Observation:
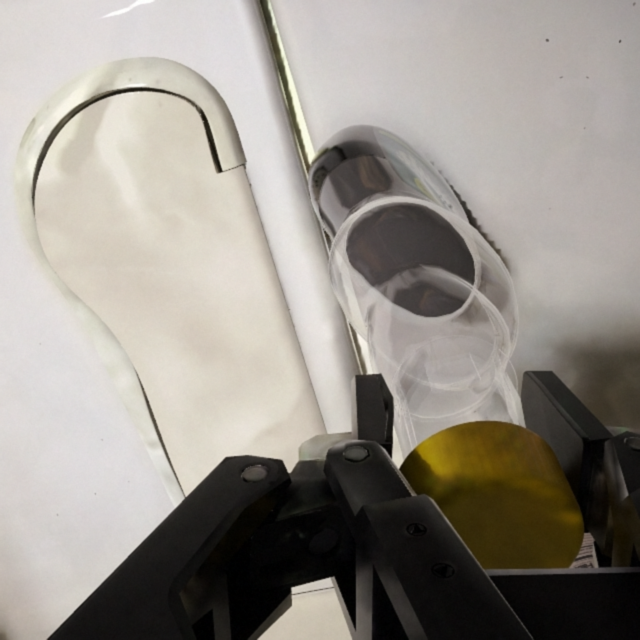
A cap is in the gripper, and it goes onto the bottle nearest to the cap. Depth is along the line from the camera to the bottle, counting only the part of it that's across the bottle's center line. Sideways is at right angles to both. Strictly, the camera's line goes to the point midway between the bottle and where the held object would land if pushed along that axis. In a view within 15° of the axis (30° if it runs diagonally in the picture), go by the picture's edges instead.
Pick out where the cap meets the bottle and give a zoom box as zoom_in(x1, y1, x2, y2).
zoom_in(310, 330, 580, 600)
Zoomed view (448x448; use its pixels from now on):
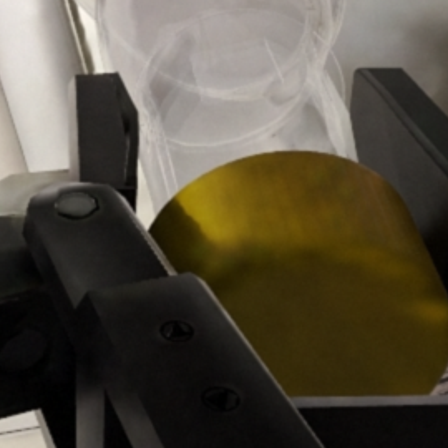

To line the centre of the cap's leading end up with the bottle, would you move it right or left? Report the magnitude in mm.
right, 1.8 mm

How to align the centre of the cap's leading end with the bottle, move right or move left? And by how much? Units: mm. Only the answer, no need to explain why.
right, 1.8 mm
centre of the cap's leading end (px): [275, 257]
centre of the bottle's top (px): [260, 169]
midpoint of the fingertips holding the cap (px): [233, 126]
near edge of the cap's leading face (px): [240, 155]
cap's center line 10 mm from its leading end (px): [293, 316]
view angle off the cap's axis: 45 degrees
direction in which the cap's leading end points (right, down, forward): [-0.01, -0.48, 0.87]
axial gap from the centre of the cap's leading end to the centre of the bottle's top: 19.5 mm
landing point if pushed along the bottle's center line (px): [247, 172]
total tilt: 6 degrees
